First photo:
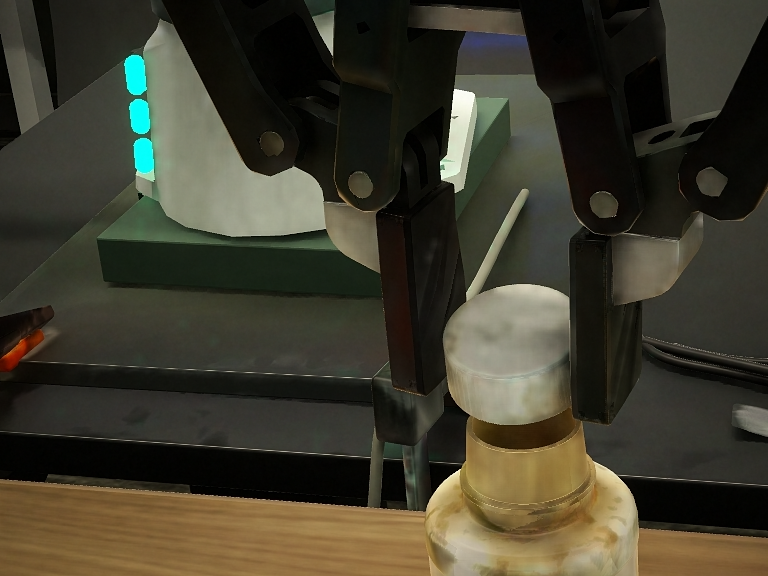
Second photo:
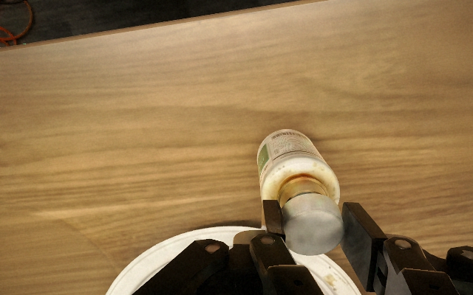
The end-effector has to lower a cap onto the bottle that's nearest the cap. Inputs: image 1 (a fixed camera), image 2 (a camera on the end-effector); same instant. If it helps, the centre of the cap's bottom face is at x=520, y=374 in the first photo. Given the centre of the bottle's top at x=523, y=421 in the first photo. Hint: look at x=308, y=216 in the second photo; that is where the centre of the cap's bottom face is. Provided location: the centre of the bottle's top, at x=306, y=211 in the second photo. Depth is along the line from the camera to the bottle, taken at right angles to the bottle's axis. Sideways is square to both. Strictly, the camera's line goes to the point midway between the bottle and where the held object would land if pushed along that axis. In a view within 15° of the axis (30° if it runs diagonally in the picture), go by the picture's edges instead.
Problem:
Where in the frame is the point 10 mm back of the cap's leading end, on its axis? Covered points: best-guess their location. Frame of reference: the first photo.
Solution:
x=513, y=335

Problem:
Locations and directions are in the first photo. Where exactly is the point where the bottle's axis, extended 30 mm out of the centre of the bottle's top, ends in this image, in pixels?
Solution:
x=514, y=280

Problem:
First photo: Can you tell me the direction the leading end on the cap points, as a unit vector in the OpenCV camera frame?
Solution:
[0.18, 0.76, 0.62]

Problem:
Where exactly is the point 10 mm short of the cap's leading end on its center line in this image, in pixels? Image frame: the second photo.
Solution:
x=312, y=232

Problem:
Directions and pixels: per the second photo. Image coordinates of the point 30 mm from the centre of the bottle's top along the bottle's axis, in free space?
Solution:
x=319, y=243

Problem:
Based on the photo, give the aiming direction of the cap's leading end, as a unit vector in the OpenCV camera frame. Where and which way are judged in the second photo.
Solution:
[0.00, -0.50, 0.87]

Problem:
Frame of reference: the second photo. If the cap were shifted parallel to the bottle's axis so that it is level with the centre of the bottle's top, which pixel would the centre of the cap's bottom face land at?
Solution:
x=305, y=208

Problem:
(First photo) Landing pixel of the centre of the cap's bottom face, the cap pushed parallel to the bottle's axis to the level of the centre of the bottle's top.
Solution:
x=523, y=416

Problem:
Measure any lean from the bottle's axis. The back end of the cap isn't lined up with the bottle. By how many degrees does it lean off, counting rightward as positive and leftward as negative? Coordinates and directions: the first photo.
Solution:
-4°

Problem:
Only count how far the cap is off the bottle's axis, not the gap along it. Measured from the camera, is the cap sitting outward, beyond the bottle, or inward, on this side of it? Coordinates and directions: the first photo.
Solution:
Outward

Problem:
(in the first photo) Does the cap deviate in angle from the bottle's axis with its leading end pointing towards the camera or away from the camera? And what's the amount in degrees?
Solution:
15 deg away
